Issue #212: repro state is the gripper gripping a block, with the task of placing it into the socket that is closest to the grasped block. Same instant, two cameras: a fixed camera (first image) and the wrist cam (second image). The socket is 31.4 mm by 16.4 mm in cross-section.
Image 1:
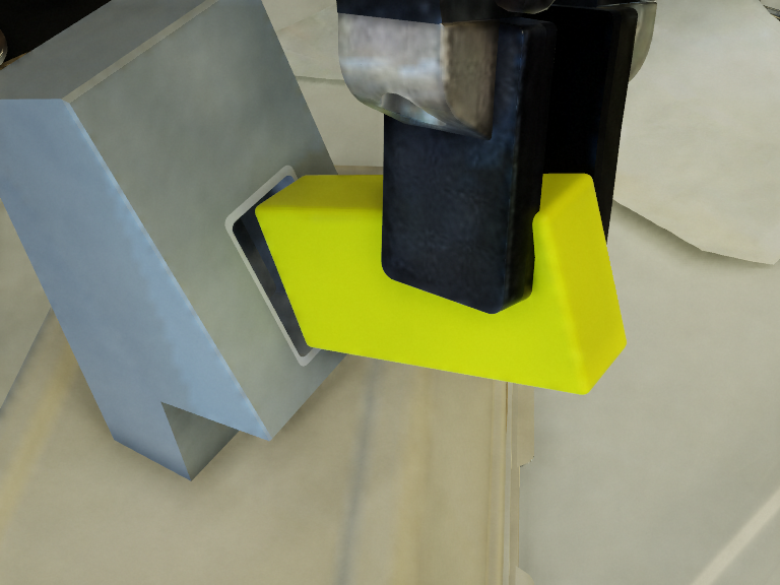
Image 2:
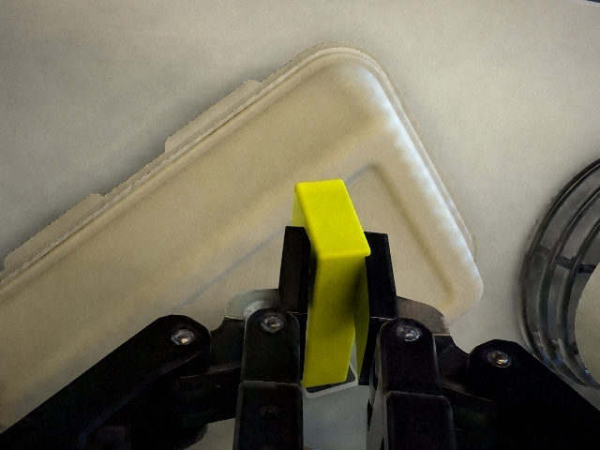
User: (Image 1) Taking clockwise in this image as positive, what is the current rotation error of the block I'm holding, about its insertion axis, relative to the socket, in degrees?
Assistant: +9°

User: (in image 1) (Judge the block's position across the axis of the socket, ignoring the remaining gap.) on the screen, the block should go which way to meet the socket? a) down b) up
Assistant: a

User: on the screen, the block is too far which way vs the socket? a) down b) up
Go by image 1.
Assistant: b

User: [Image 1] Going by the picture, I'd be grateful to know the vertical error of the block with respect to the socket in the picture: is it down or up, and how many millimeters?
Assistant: Up, 1.5 mm

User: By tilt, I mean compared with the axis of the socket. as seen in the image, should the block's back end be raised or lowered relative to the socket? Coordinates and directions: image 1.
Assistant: it should be lowered.

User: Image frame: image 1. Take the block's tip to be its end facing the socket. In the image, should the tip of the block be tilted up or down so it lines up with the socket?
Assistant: up

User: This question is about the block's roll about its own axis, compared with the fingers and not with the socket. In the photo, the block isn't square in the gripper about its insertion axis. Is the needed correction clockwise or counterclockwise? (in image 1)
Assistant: Clockwise
